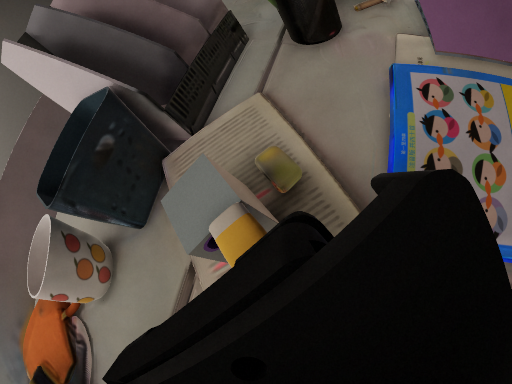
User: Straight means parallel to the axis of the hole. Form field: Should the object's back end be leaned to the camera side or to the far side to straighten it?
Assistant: The back end should be leaned 11° to the camera side.

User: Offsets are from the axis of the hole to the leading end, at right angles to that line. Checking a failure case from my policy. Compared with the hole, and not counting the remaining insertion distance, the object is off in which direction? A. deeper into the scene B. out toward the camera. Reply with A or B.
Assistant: B

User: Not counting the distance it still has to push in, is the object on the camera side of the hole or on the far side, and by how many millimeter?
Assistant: On the camera side, 19.7 mm.

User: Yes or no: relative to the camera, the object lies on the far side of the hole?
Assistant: No
